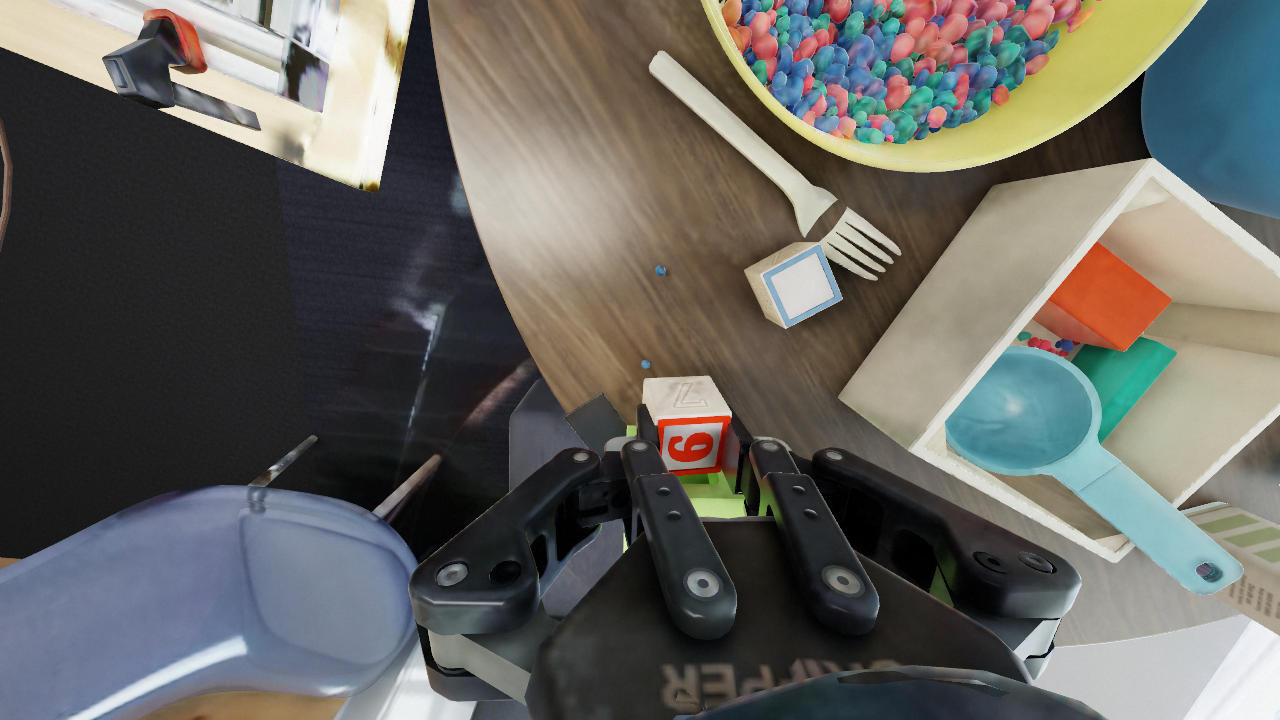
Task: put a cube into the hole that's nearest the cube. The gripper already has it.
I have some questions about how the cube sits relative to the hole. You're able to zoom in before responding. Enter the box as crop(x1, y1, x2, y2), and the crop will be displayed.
crop(610, 370, 750, 510)
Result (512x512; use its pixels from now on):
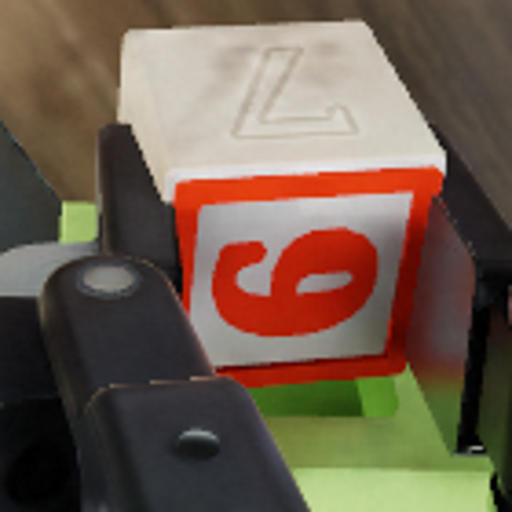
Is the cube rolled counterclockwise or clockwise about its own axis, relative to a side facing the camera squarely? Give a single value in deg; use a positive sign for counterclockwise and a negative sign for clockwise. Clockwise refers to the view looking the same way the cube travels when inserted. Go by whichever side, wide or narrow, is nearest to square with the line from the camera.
+17.8
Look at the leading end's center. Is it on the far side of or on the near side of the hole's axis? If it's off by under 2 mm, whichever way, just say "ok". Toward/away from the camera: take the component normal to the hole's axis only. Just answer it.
ok
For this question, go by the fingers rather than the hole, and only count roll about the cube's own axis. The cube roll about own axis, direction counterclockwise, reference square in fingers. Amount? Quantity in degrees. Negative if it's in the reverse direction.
+6.1
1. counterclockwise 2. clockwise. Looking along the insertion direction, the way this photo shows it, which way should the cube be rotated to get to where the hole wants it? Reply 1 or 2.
2
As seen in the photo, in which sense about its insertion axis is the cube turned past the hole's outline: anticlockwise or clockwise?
anticlockwise
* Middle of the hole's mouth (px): (249, 318)
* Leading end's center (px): (251, 300)
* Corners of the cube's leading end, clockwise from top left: (109, 229), (335, 215), (412, 381), (149, 402)
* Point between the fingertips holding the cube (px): (264, 189)
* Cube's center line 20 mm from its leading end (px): (266, 165)
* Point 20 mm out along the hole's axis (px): (262, 185)
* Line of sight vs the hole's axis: 48.4 deg
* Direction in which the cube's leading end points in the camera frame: [-0.04, 0.89, 0.46]
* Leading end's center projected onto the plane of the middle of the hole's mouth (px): (249, 315)
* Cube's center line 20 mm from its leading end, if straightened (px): (264, 165)
